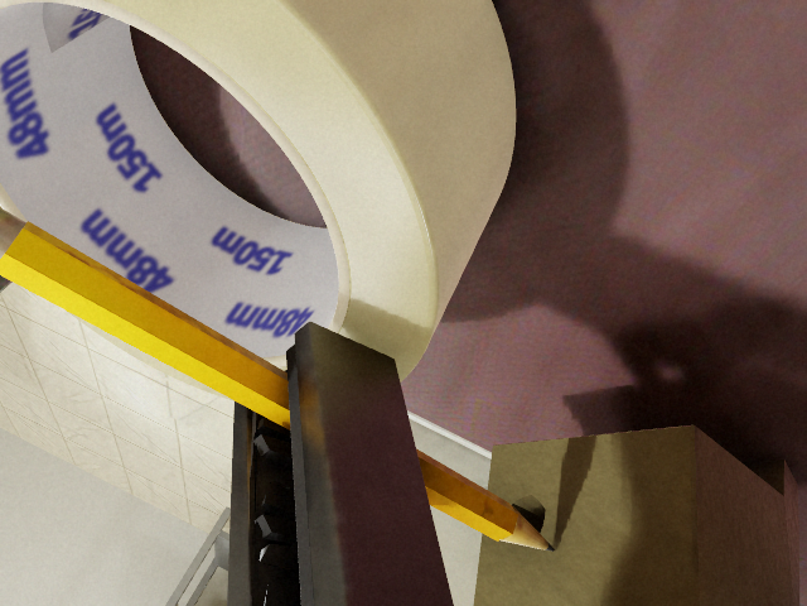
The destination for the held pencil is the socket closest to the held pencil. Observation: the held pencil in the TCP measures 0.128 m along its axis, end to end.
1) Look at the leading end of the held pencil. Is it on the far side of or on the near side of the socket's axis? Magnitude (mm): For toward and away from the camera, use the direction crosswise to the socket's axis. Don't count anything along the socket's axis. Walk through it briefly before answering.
Leading end at (553, 549), socket at (525, 518)
Gap along the axis ≈ 0.3 mm
Pushed straight in, it lands at (554, 550)
Its miss has a component of 37.5 px to the near side
Scale that way ≈ 3.78 px/mm
Offset = 37.5 / 3.78 = 9.9 mm
Answer: near side, 9.9 mm
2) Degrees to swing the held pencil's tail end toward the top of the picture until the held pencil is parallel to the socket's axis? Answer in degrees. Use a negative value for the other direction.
-4
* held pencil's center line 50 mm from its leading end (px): (386, 456)
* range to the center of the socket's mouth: 16.2 cm
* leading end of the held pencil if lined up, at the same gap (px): (525, 517)
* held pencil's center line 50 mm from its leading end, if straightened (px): (391, 479)
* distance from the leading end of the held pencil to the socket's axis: 10.6 mm
